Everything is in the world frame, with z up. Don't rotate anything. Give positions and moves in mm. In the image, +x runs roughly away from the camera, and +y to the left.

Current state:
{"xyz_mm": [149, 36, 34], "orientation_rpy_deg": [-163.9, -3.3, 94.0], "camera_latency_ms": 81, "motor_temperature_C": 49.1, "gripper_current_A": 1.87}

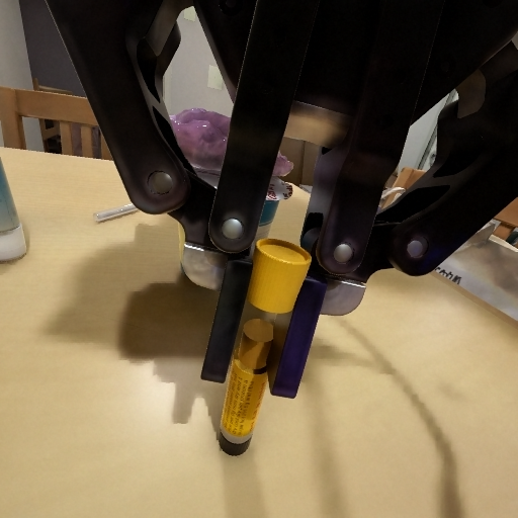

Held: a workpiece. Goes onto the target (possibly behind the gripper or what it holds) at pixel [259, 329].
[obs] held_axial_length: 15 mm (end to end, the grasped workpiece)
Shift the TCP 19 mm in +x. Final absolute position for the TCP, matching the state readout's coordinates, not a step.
[168, 36, 34]
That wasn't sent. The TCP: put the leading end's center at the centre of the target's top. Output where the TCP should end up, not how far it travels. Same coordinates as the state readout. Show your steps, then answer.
Now at [149, 36, 34]
Move by [8, 0, -20]
x: 149 + 8 = 157
y: 36 + 0 = 36
z: 34 - 20 = 14
Answer: [157, 36, 14]
